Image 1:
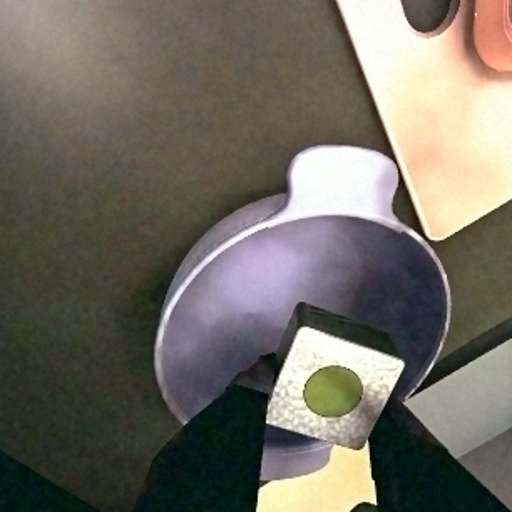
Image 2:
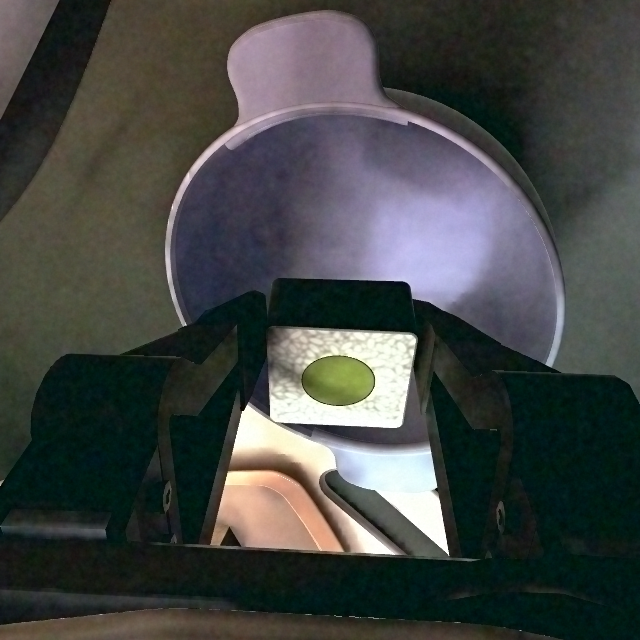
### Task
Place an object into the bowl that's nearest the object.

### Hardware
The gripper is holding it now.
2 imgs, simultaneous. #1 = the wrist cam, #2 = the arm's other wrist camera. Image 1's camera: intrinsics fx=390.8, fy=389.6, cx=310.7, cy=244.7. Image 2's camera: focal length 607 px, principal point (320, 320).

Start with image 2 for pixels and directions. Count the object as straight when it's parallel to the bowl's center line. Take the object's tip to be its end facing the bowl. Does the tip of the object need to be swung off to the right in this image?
Yes.
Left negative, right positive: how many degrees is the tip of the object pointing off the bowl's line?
-16°
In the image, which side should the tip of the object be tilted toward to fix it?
Right
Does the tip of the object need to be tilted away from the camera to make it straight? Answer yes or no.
yes
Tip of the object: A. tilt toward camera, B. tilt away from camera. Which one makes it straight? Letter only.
B
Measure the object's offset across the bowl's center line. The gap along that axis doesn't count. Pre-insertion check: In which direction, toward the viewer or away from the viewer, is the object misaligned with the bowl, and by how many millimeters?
Away from the viewer, 2.6 mm
